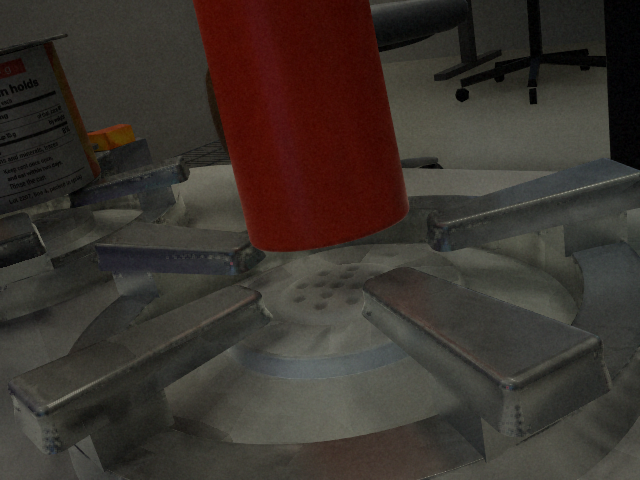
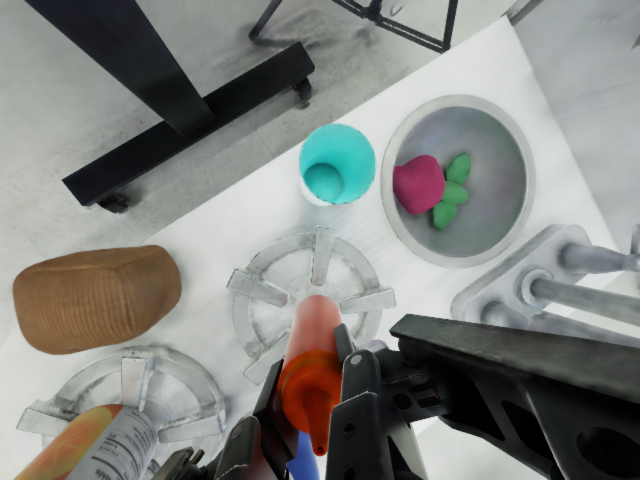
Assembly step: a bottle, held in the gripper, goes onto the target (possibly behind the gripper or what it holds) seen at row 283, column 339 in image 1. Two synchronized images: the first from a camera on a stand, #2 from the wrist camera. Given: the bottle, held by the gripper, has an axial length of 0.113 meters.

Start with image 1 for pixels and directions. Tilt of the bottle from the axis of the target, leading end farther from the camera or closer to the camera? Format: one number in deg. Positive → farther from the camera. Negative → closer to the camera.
-7

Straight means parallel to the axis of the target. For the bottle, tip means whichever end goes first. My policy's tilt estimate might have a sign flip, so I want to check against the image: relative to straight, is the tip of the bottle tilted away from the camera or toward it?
The tip is tilted toward the camera.

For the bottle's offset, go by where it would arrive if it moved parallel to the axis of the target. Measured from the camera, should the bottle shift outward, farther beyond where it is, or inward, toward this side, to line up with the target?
Outward

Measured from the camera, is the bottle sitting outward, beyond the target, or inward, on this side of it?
Inward

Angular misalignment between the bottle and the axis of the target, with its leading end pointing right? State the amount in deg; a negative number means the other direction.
1

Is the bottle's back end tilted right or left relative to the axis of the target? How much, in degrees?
1° left
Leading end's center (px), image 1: x=330, y=227
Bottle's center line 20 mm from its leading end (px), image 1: x=310, y=138
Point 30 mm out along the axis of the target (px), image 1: x=314, y=160
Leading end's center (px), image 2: x=317, y=316
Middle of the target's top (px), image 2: x=311, y=309
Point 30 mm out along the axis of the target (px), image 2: x=315, y=324
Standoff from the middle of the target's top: 15.1 mm
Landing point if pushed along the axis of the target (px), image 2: x=314, y=309
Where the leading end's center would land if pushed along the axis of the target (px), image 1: x=342, y=288

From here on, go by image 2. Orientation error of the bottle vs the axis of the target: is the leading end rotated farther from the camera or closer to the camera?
Farther

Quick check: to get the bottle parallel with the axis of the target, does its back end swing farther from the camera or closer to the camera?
Farther

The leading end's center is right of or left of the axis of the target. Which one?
Right

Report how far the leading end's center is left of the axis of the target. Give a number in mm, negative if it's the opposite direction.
-2.9
